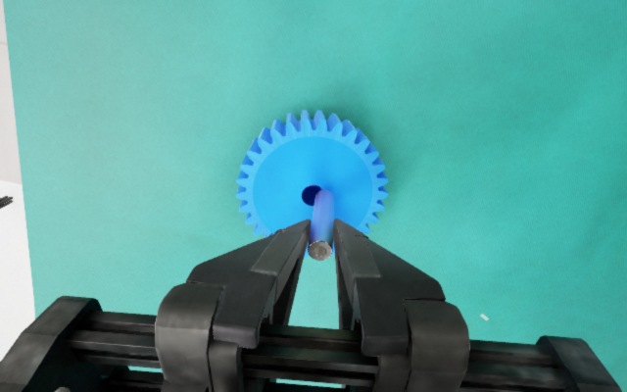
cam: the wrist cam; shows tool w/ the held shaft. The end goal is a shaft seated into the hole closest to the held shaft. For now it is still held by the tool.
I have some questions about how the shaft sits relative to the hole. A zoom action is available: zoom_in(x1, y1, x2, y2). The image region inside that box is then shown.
zoom_in(280, 130, 380, 230)
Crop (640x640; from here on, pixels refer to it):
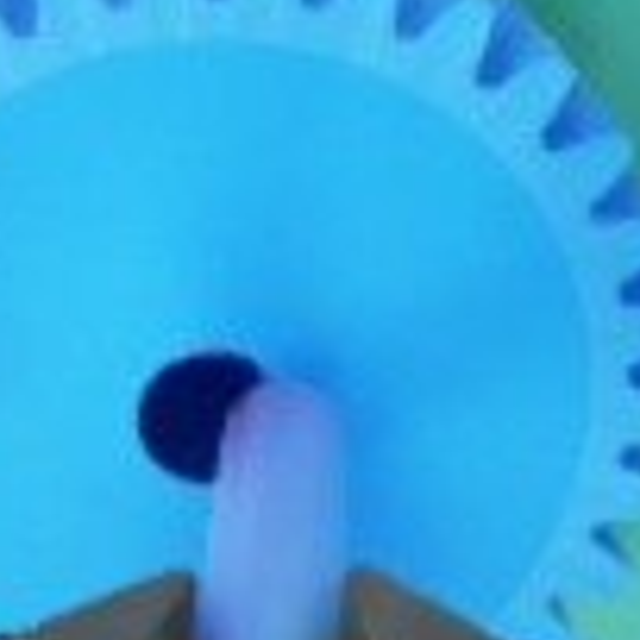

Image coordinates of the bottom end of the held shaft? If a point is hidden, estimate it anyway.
[285, 434]

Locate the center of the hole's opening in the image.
[210, 418]

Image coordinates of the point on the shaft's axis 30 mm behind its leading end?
[270, 602]

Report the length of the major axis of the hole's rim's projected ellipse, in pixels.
139 px

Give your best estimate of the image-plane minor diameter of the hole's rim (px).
125 px

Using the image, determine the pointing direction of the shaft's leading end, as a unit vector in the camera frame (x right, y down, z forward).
[0.08, -0.47, 0.88]

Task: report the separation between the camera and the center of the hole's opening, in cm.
19.7 cm

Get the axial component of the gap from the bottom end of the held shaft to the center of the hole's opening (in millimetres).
4.1 mm

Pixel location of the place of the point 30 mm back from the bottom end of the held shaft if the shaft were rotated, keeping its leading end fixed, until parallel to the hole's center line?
[315, 585]

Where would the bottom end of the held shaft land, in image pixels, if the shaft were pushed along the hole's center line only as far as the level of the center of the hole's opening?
[282, 417]

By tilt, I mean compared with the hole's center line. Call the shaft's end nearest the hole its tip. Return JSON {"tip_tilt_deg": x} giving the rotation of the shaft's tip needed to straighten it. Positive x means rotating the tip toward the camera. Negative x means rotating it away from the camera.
{"tip_tilt_deg": -2}

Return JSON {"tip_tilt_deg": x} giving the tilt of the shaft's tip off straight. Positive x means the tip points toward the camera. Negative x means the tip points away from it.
{"tip_tilt_deg": 2}

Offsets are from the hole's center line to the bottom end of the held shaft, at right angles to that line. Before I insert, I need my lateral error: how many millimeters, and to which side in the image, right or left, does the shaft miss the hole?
7.1 mm, right

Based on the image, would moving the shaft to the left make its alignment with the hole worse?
No

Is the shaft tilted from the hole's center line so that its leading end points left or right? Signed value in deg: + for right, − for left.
8

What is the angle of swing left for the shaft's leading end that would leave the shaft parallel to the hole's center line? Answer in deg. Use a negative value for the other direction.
8

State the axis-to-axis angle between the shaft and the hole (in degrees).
8°
